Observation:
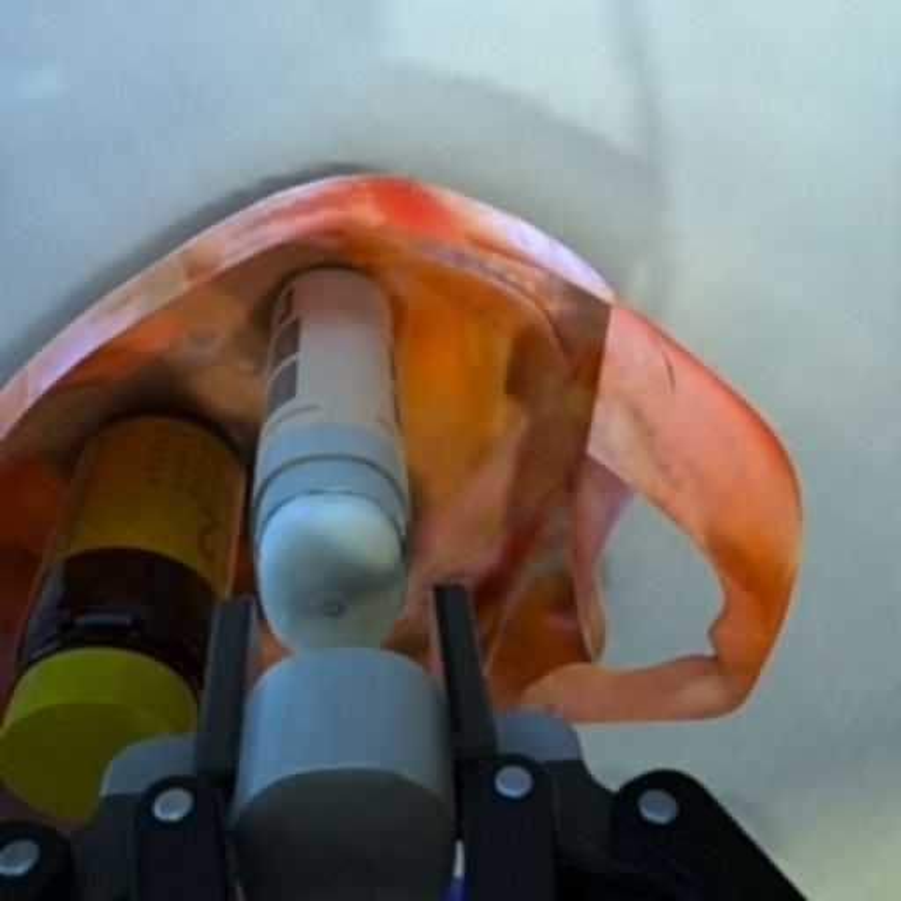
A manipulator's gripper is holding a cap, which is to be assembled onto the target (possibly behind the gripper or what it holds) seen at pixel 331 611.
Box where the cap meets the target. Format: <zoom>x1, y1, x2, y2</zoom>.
<zoom>110, 420, 580, 890</zoom>
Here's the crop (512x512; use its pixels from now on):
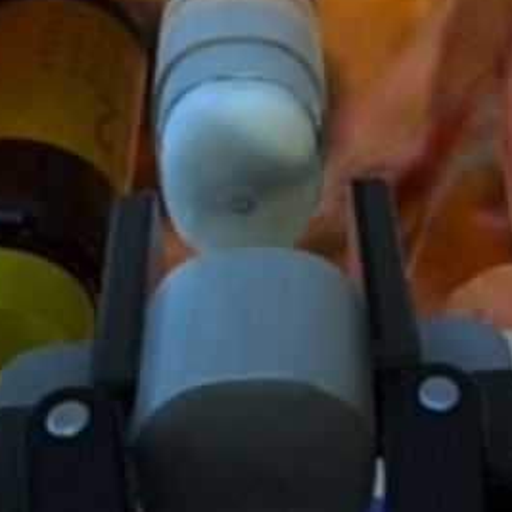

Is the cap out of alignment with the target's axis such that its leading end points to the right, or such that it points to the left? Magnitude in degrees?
right, 0.7°

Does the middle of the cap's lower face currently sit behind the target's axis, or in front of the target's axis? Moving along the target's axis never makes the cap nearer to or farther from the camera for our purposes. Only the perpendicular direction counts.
in front

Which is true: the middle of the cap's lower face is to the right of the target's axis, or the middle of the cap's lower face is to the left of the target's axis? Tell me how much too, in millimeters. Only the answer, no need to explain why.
right, 3 mm

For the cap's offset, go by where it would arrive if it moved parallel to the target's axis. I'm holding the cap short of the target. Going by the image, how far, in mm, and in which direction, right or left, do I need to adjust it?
3 mm, left

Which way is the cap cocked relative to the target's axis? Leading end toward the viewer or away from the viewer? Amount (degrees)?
toward, 1.0°
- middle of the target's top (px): (240, 207)
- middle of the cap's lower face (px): (258, 353)
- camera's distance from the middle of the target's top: 19.0 cm
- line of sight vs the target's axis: 43.5°
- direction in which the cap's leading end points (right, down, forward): [-0.07, -0.58, 0.81]
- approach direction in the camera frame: [-0.08, -0.57, 0.82]
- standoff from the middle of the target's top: 32 mm
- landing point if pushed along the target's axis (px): (257, 200)
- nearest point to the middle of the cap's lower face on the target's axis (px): (237, 361)
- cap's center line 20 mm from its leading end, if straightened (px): (258, 477)
